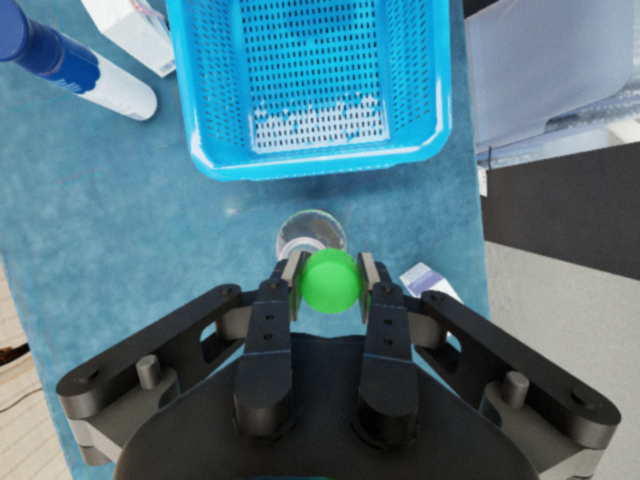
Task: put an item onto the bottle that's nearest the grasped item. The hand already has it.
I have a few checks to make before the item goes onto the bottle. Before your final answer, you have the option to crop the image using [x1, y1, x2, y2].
[250, 200, 410, 360]
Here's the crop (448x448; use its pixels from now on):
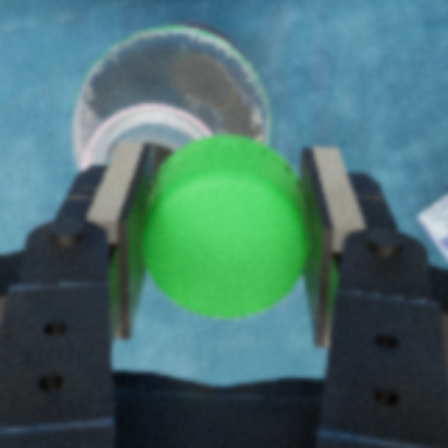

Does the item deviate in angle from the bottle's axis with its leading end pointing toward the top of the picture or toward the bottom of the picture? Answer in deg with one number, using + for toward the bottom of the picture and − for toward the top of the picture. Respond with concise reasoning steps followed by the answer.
Leading end at (226, 207)
10 mm back along its center line: (225, 232)
If it were straight, that would be at (226, 222)
The difference has a component of 10.0 px toward the bottom of the picture
At about 5.29 px/mm, that's 10.0 / 5.29 = 1.9 mm
Its rear end leans asin(1.9 / 10) = 11° that way, so its leading end points toward the top of the picture
Answer: -11

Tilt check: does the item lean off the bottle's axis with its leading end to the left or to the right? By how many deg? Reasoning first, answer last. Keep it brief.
Leading end at (226, 207)
10 mm back along its center line: (225, 232)
If it were straight, that would be at (226, 222)
The difference has a component of 1.4 px to the left
At about 5.47 px/mm, that's 1.4 / 5.47 = 0.3 mm
Its rear end leans asin(0.3 / 10) = 2° that way, so its leading end points to the right
Answer: Right, 2°

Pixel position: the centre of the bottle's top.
(146, 193)

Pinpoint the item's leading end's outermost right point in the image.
(304, 209)

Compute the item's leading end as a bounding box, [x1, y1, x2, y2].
[148, 134, 305, 276]

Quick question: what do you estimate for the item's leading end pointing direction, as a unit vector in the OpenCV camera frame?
[0.06, -0.33, 0.94]

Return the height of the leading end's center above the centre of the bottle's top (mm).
11.3 mm

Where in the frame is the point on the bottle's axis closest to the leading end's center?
(141, 207)

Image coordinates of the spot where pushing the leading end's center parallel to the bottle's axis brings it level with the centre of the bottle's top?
(225, 193)
